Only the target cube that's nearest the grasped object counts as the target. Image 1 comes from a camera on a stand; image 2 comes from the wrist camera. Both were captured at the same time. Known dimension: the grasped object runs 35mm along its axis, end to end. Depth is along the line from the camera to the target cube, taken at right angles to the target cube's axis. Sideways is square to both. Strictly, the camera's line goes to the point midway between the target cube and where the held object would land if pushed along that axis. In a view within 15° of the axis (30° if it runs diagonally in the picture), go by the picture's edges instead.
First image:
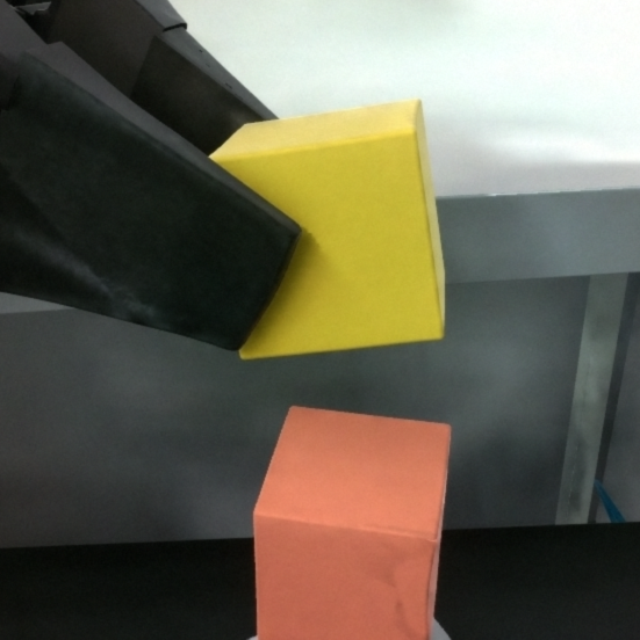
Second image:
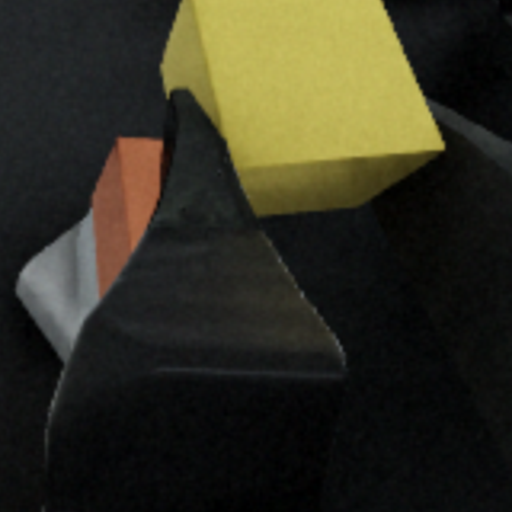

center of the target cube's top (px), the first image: (357, 464)
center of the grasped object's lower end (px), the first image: (350, 315)
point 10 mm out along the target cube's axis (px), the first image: (359, 424)
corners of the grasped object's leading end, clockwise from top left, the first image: (273, 295), (445, 276), (445, 341), (240, 362)
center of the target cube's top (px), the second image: (190, 200)
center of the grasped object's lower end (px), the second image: (252, 132)
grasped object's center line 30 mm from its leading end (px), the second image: (296, 70)
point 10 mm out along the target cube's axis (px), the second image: (202, 181)
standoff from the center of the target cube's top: 35.7 mm
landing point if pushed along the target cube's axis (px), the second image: (199, 208)
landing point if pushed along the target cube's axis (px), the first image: (345, 470)
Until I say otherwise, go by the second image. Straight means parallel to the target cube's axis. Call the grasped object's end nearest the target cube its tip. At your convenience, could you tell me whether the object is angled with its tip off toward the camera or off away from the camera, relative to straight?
Away
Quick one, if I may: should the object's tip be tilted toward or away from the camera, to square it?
Toward
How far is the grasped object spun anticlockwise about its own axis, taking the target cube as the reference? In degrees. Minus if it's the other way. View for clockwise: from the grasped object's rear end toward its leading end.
4
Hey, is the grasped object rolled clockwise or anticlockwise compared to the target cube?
anticlockwise
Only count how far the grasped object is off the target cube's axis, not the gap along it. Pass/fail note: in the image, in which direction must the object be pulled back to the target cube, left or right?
Left
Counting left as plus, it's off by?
-3.0 mm
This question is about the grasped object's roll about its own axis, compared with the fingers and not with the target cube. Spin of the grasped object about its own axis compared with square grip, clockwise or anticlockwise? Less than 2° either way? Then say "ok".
anticlockwise
